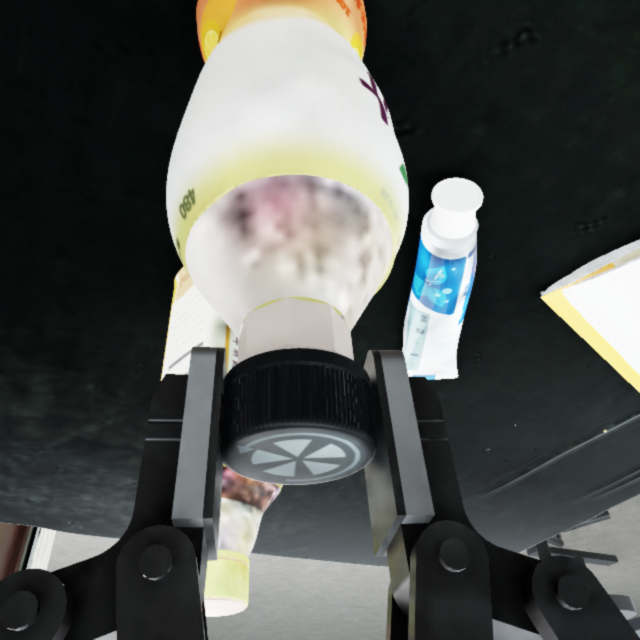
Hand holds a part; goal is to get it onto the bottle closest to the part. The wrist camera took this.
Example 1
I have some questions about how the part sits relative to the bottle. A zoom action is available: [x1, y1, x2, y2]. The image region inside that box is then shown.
[150, 250, 410, 510]
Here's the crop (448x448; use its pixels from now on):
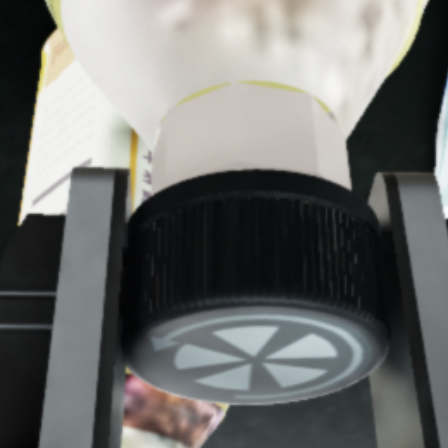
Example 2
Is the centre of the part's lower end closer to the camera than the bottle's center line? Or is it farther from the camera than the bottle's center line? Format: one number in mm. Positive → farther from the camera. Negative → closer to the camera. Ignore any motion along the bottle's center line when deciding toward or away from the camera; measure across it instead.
0.0
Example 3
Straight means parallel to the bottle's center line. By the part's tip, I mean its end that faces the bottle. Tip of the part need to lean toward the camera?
No
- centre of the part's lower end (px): (253, 237)
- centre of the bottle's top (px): (251, 223)
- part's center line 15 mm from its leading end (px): (255, 350)
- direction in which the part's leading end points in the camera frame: [-0.04, -0.81, 0.58]
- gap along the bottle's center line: 2.0 mm
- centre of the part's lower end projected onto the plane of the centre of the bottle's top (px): (252, 223)
